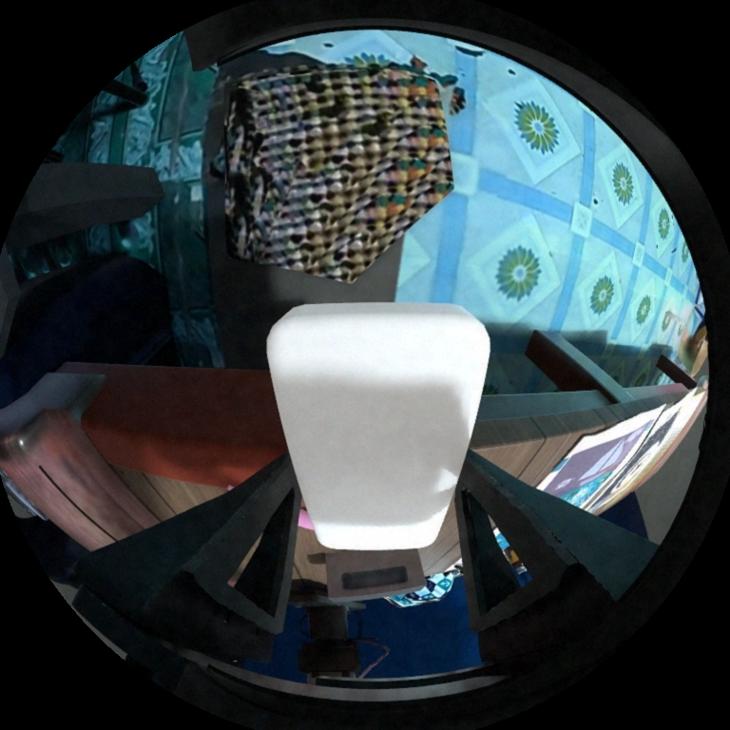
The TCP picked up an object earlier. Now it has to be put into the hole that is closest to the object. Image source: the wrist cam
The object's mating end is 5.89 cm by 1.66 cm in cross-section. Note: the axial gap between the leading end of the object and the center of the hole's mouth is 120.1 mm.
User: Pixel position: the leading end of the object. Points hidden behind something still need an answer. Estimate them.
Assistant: (377, 538)

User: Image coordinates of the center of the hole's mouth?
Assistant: (374, 578)

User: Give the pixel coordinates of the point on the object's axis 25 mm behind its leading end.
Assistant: (377, 515)

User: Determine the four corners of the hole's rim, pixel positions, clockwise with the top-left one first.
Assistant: (340, 573), (405, 565), (408, 581), (342, 590)

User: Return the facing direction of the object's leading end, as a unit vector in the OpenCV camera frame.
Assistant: [0.02, 0.89, 0.45]

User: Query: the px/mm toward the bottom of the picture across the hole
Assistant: 1.0

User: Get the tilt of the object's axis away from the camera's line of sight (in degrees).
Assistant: 25

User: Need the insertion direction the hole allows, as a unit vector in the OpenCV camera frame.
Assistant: [0.02, 0.84, 0.54]

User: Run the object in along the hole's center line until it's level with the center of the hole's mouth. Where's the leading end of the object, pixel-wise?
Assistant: (374, 579)

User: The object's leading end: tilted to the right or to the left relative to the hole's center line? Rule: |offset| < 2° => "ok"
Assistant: ok

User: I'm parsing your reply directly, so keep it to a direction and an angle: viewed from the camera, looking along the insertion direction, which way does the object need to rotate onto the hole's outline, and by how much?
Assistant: counterclockwise 8°

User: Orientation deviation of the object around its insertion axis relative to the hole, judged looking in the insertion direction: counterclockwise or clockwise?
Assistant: clockwise

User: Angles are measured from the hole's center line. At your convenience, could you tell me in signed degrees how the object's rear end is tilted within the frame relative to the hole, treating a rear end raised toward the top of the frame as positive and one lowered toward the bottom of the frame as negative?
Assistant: +6°

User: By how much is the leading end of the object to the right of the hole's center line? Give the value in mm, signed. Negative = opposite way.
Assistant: 0.2
